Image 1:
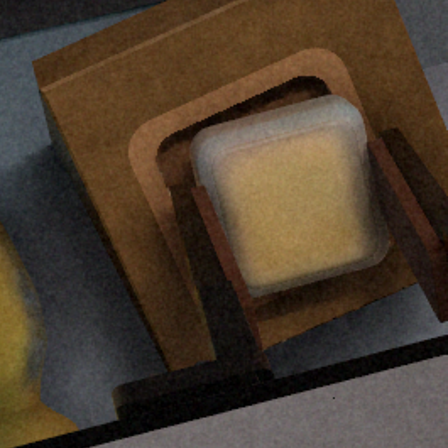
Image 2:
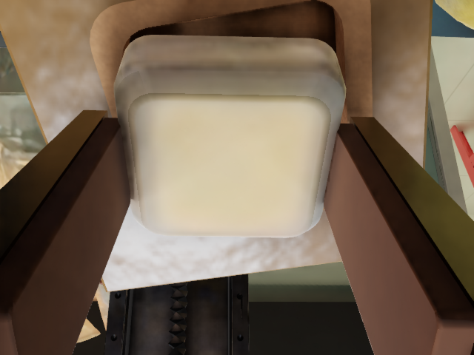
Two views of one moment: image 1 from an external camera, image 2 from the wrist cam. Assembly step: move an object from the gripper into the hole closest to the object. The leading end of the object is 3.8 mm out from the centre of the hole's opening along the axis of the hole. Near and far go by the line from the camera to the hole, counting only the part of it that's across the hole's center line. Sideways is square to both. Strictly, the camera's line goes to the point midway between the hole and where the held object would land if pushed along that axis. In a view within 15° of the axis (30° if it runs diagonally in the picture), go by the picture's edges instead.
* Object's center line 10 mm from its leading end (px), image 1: (293, 201)
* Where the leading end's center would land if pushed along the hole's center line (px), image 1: (281, 185)
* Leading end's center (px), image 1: (285, 191)
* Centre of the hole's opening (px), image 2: (243, 117)
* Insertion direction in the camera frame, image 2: [-0.02, -0.54, 0.84]
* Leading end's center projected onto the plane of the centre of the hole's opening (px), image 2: (228, 114)
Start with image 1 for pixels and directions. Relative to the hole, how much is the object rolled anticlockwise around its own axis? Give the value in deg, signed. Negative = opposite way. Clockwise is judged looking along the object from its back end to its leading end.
-11
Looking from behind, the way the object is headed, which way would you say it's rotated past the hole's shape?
Clockwise.
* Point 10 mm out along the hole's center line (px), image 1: (277, 203)
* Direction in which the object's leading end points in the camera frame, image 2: [0.00, -0.66, 0.75]
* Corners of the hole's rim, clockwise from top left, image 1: (146, 144), (320, 66), (388, 227), (218, 301)
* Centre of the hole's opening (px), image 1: (268, 186)
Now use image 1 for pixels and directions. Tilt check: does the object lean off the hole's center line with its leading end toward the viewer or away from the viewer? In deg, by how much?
Away, 9°
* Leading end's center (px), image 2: (229, 124)
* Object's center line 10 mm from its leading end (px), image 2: (228, 161)
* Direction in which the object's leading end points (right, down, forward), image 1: [-0.05, -0.21, 0.98]
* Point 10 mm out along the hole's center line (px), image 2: (245, 144)
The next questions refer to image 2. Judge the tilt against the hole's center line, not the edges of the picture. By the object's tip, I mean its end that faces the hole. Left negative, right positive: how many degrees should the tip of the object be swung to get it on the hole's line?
-2°
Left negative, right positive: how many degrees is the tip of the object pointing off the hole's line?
2°
